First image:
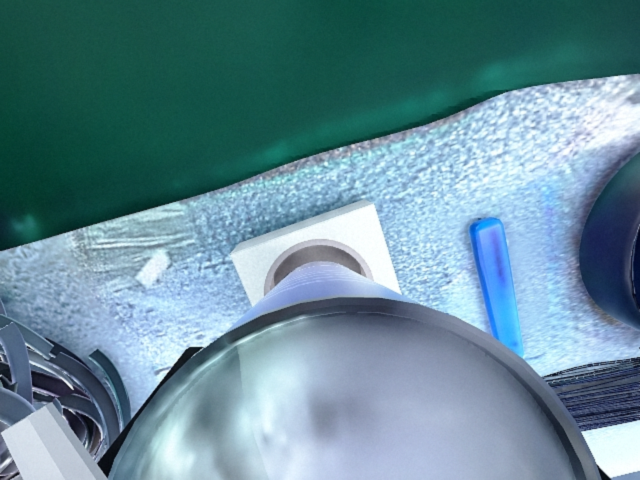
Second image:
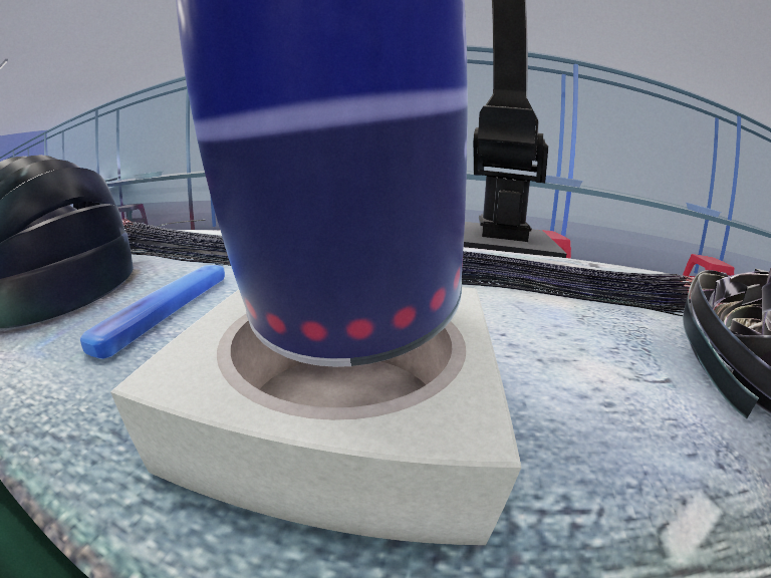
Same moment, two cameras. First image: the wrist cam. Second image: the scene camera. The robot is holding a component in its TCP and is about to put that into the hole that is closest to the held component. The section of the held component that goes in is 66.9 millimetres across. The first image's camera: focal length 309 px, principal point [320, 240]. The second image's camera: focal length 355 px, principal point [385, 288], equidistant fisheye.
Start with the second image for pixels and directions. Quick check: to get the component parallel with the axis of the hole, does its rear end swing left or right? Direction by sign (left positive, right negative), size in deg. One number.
-7
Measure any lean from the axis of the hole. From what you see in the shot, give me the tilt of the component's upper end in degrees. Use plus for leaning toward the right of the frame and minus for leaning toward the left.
-7°
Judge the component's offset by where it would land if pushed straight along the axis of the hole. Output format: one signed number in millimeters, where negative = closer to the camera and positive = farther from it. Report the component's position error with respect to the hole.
7.3
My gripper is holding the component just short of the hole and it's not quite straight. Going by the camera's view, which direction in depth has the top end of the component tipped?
Toward the camera
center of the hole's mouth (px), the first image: [319, 293]
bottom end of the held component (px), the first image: [321, 312]
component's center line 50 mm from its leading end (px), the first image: [324, 332]
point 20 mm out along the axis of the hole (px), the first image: [321, 305]
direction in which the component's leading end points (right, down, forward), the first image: [-0.02, 0.04, 1.00]
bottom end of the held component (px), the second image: [352, 288]
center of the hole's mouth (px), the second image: [340, 335]
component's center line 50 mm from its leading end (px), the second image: [332, 124]
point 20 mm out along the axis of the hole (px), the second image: [339, 274]
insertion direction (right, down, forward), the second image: [-0.03, 0.93, 0.36]
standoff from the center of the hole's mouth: 12.8 mm
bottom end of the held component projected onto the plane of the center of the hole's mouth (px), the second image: [352, 325]
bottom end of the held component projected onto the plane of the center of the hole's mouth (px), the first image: [320, 304]
